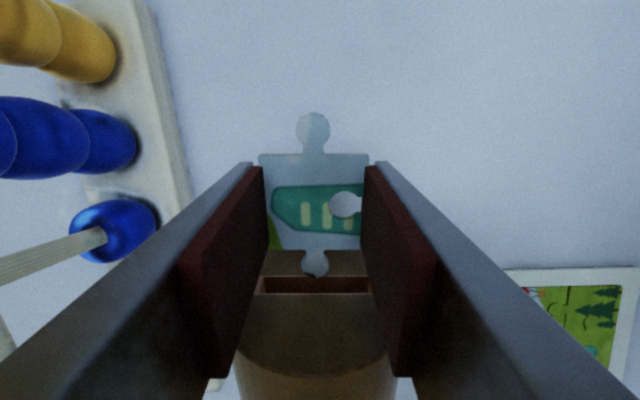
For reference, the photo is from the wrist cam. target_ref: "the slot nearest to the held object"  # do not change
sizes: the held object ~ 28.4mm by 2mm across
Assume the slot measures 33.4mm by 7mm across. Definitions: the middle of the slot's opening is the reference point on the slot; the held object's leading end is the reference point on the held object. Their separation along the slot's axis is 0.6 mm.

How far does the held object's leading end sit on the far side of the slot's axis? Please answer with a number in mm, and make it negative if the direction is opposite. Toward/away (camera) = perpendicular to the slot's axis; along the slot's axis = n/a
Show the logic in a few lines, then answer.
Leading end at x=315, y=275, slot at x=315, y=284
Gap along the axis ≈ 0.6 mm
Pushed straight in, it lands at x=315, y=277
Its miss has a component of 7.4 px further from the camera
Scale that way ≈ 2.26 px/mm
Offset = 7.4 / 2.26 = 3.3 mm
Final answer: 3.3
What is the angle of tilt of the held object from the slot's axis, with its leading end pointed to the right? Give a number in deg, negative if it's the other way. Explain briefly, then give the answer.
Leading end at x=315, y=275
30 mm back along its center line: x=313, y=186
If it were straight, that would be at x=312, y=187
The difference has a component of 1.3 px to the right
At about 3.74 px/mm, that's 1.3 / 3.74 = 0.3 mm
Its back end leans asin(0.3 / 30) = 1° that way, so its leading end points to the left
Final answer: -1
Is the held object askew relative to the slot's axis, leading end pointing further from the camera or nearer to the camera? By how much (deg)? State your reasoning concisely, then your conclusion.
Leading end at x=315, y=275
30 mm back along its center line: x=313, y=186
If it were straight, that would be at x=312, y=187
The difference has a component of 1.5 px further from the camera
At about 1.44 px/mm, that's 1.5 / 1.44 = 1.0 mm
Its back end leans asin(1.0 / 30) = 2° that way, so its leading end points nearer to the camera
Final answer: Nearer, 2 degrees
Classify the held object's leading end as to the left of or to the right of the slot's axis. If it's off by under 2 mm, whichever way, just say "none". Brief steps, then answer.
Leading end at x=315, y=275, slot at x=315, y=284
Gap along the axis ≈ 0.6 mm
Pushed straight in, it lands at x=315, y=277
Its miss has a component of 0.5 px to the left
Scale that way ≈ 3.24 px/mm
Offset = 0.5 / 3.24 = 0.2 mm
Final answer: none
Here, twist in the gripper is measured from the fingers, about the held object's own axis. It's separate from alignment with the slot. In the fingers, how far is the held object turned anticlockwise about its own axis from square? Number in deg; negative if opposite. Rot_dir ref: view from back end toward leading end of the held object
0
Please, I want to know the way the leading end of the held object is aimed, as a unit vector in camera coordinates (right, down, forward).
[0.00, 0.92, 0.40]
